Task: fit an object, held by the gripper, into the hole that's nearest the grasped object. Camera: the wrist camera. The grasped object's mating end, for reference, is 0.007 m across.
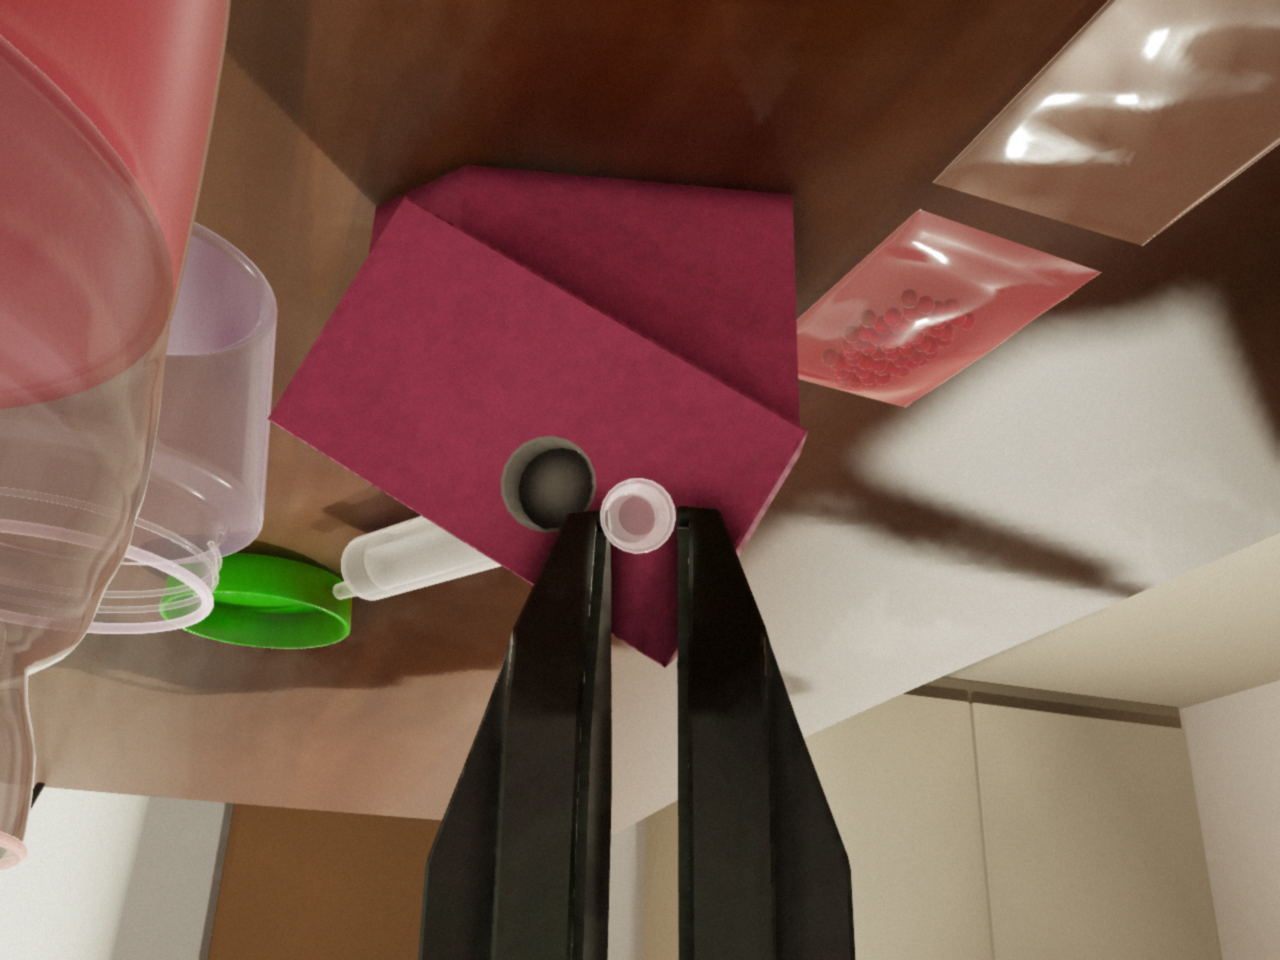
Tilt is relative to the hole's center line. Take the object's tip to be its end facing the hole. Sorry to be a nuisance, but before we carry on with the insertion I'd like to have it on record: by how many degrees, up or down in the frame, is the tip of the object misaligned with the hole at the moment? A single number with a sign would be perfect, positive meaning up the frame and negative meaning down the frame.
+2°
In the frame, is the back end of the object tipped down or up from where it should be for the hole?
down
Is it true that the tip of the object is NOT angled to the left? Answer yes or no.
no
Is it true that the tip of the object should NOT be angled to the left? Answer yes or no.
yes
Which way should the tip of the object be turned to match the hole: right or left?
Right
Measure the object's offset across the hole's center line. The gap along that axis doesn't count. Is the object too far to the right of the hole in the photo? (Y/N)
Y
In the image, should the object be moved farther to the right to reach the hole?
No
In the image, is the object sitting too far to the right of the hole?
Yes
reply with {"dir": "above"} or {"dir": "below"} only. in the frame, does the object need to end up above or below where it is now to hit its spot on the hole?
{"dir": "above"}
